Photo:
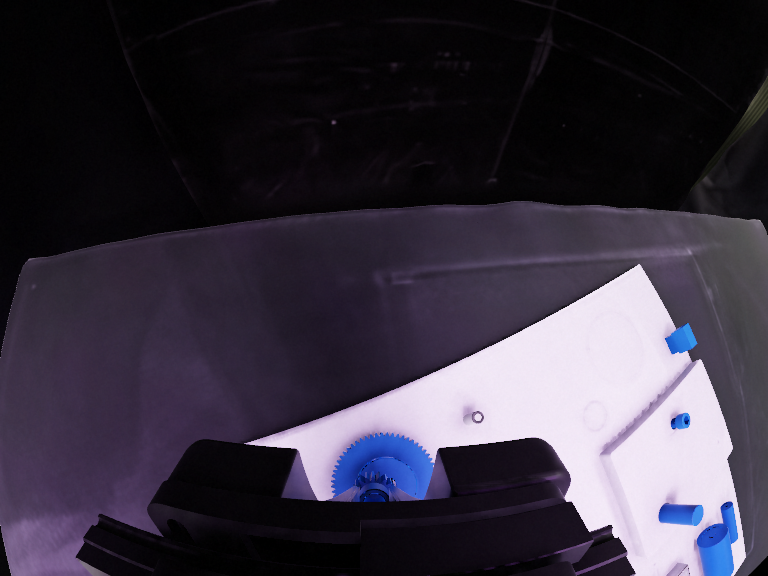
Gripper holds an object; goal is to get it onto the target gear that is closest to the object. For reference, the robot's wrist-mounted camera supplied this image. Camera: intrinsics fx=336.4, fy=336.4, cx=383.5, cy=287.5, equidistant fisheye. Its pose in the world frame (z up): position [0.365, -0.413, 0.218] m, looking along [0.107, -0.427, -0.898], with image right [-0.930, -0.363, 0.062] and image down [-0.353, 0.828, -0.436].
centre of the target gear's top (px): (386, 486)
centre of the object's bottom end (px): (373, 490)
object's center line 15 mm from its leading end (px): (374, 499)
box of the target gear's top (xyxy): [356, 457, 417, 514]
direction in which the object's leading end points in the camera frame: [-0.05, 0.27, 0.96]
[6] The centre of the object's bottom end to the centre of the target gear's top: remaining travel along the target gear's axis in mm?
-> Can't tell exactly from nearly end-on: probably 3 to 24 mm. A side view would help.
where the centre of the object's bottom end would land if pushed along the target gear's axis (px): (373, 488)
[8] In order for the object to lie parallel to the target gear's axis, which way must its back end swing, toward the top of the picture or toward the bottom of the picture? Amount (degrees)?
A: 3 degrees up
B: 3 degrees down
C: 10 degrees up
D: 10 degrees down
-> C
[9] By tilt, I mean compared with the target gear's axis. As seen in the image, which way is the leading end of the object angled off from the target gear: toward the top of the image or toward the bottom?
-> top
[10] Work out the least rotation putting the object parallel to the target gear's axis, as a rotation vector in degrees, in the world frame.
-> [10, 3, 0]
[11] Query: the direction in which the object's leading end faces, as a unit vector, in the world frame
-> [0.05, -0.17, -0.98]
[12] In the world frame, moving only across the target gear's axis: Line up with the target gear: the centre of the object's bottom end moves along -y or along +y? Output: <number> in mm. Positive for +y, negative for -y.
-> -3.6
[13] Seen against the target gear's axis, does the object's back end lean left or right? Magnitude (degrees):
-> left, 1 degree
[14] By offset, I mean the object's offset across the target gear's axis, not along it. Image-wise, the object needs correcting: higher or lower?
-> Higher
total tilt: 10 degrees
